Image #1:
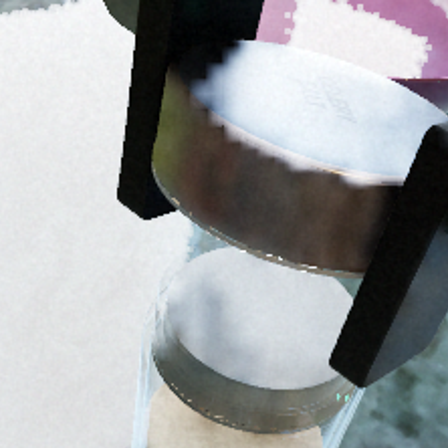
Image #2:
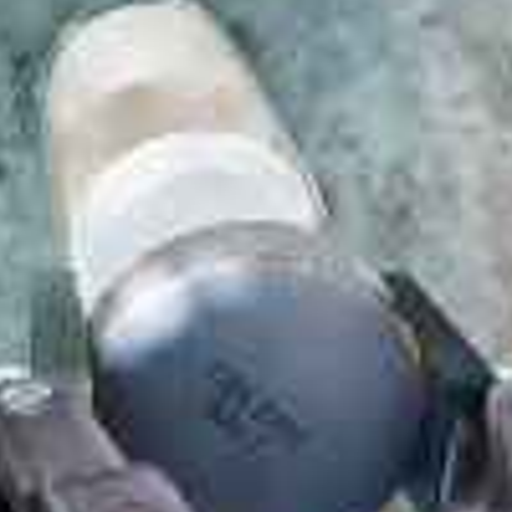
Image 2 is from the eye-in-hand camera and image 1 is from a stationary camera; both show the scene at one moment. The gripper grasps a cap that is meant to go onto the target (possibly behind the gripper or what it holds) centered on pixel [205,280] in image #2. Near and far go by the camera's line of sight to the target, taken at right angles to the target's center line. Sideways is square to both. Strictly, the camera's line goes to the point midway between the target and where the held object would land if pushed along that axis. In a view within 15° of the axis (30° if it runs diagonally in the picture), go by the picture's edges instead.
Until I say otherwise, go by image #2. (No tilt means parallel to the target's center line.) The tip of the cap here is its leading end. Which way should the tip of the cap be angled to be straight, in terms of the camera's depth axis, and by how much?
Toward the camera, 10°
